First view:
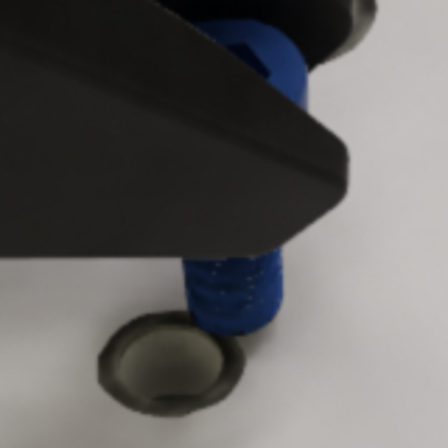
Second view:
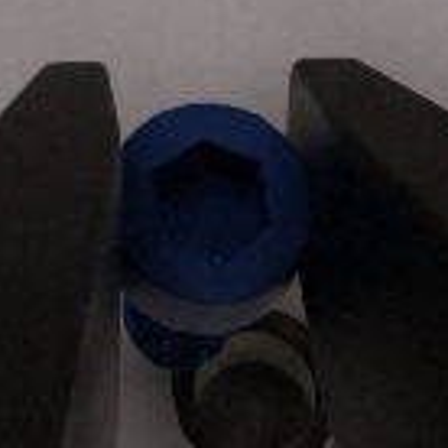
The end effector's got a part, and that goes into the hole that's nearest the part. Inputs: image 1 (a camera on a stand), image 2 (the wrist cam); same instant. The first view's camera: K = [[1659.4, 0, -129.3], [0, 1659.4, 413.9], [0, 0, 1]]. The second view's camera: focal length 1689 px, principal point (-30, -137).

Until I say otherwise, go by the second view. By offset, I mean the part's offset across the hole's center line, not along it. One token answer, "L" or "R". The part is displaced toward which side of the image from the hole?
L

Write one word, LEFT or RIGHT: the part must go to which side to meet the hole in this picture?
RIGHT

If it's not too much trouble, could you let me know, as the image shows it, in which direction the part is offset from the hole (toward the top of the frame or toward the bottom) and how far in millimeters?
Toward the top of the frame, 5.2 mm

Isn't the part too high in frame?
Yes

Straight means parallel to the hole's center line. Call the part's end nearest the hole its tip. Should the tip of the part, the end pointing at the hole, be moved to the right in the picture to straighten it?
Yes

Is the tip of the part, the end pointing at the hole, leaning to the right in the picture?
No

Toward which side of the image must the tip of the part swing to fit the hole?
Right
